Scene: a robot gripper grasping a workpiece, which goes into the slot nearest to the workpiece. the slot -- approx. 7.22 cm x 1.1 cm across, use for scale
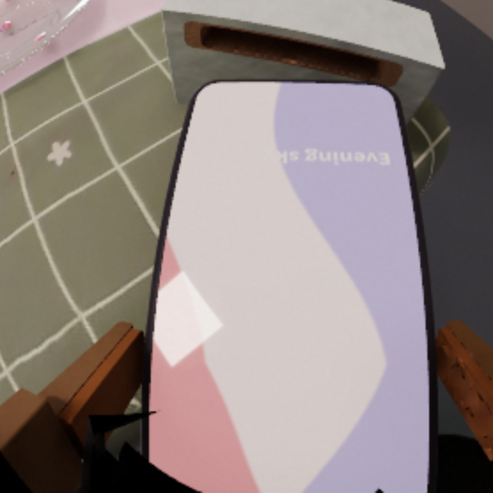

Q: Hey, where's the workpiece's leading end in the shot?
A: x=295, y=85
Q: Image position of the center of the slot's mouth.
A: x=292, y=52
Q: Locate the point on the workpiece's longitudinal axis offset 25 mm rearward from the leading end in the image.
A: x=293, y=145
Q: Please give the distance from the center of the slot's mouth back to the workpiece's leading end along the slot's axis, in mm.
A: 16
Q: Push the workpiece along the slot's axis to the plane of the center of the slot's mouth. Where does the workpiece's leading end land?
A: x=301, y=56
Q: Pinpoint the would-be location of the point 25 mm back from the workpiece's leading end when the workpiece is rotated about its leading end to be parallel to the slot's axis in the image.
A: x=284, y=144
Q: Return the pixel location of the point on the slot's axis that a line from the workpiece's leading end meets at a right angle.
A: x=285, y=80
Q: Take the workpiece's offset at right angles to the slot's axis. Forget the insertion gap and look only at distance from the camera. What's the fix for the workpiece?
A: Move it toward the camera.
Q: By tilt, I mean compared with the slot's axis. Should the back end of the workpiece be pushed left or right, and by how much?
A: Left, 6.5°
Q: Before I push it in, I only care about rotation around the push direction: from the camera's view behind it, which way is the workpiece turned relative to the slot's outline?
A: Counterclockwise
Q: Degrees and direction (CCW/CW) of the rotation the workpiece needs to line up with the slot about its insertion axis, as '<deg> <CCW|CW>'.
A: 8.8 CW
